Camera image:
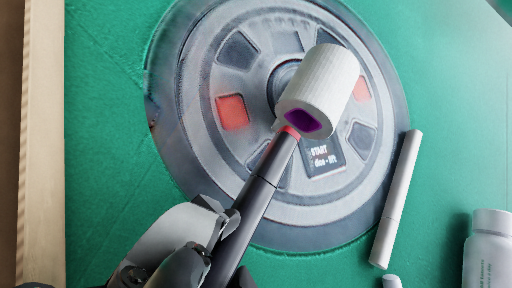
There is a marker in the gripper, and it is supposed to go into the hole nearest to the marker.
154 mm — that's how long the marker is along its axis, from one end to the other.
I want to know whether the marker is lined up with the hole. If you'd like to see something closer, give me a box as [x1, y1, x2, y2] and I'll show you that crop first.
[230, 70, 370, 210]
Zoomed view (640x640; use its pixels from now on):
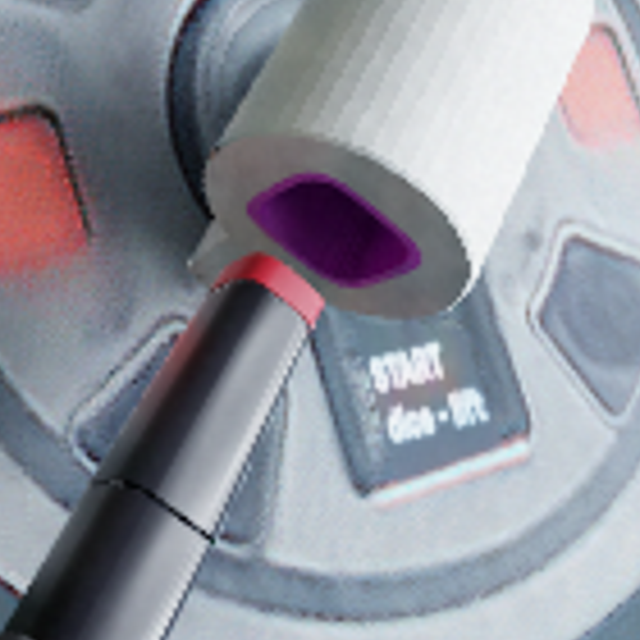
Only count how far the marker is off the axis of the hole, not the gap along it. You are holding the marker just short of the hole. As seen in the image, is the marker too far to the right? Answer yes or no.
No
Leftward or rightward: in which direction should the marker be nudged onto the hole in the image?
Rightward
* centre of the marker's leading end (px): (274, 282)
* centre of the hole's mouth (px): (331, 233)
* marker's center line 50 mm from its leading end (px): (96, 612)
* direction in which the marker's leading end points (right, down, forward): [0.47, -0.79, 0.40]
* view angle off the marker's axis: 60°
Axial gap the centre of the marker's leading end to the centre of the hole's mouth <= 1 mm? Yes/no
no
